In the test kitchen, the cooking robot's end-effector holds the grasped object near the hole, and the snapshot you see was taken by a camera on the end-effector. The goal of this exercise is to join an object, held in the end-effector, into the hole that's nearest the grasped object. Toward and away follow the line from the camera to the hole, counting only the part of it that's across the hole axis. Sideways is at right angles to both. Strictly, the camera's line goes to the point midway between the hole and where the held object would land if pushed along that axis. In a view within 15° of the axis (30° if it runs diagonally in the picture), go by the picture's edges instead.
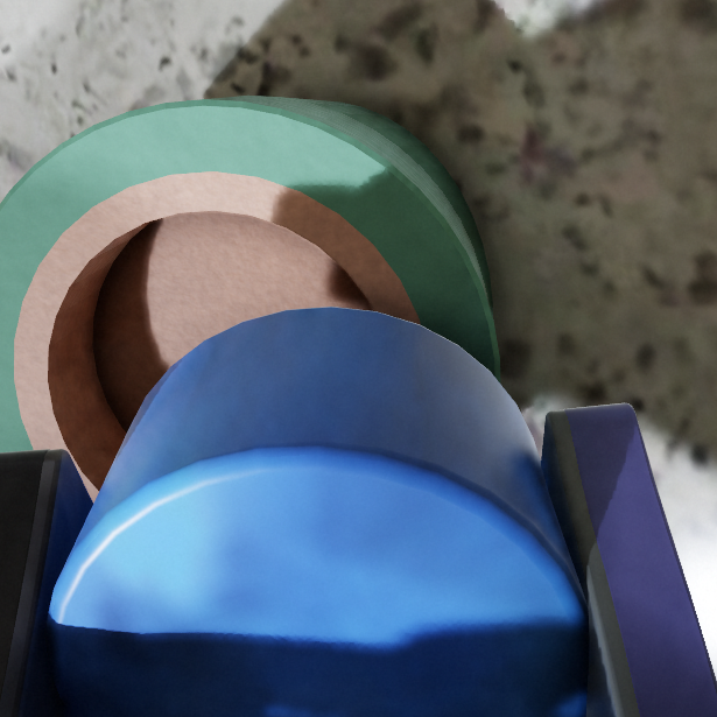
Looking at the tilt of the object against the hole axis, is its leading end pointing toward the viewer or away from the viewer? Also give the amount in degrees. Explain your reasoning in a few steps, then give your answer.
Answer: If it were straight, the object would be seen about 26° from end-on
It's seen about 33° from end-on
Its tail end leans 33 - 26 = 7° away from the viewer, so its leading end points toward the viewer
So: 7 deg toward
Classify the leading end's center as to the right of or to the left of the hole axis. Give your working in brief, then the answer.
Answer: Leading end at (329, 496), hole at (217, 389)
Gap along the axis ≈ 20.0 mm
Pushed straight in, it lands at (346, 425)
Its miss has a component of 132.3 px to the right
Scale that way ≈ 8.27 px/mm
Offset = 132.3 / 8.27 = 16.0 mm
So: right
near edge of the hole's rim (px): (287, 227)
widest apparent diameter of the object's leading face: 414 px
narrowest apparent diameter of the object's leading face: 352 px
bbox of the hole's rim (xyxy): [47, 212, 393, 548]
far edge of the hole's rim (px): (156, 532)
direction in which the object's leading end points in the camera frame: [0.05, -0.44, 0.90]
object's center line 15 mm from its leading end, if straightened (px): (311, 570)
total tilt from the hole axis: 9 deg
